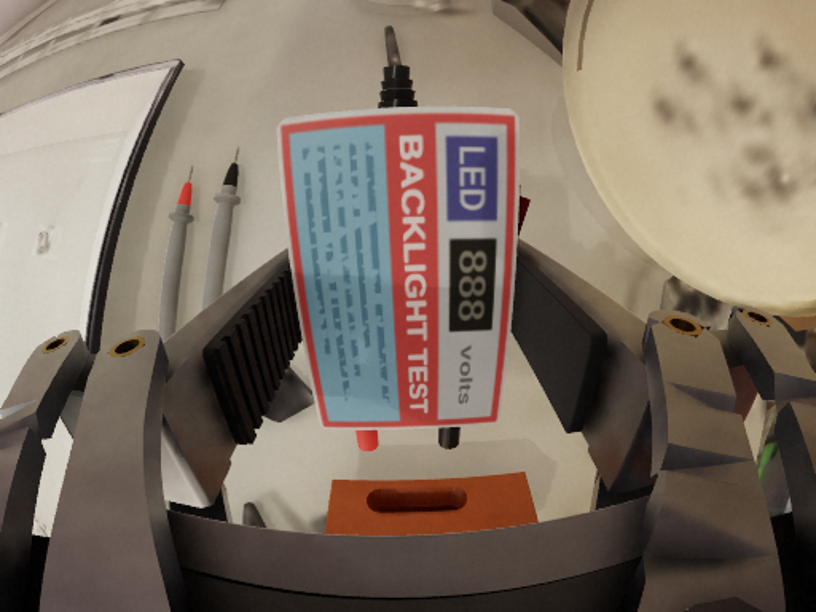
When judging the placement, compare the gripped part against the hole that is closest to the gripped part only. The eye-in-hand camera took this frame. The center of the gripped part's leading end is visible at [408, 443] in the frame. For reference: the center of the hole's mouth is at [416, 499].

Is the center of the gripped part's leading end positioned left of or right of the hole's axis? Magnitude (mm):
left, 2.8 mm
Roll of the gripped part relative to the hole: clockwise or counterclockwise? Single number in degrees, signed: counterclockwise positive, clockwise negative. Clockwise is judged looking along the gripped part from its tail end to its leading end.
0
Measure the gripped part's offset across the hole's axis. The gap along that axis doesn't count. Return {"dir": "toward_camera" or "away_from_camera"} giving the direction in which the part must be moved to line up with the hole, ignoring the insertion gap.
{"dir": "toward_camera"}
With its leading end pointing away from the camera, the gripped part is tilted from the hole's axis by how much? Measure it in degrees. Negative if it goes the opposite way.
-7
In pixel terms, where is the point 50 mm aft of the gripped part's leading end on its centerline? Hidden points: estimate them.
[402, 322]
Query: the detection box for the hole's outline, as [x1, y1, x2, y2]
[366, 486, 466, 512]
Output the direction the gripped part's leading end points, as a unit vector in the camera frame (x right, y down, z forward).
[0.03, 0.92, 0.39]
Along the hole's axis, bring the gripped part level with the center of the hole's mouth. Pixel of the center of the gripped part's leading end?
[409, 483]
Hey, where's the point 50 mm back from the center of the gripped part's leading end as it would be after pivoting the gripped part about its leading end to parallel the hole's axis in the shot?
[404, 332]
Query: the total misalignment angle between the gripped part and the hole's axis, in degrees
7°
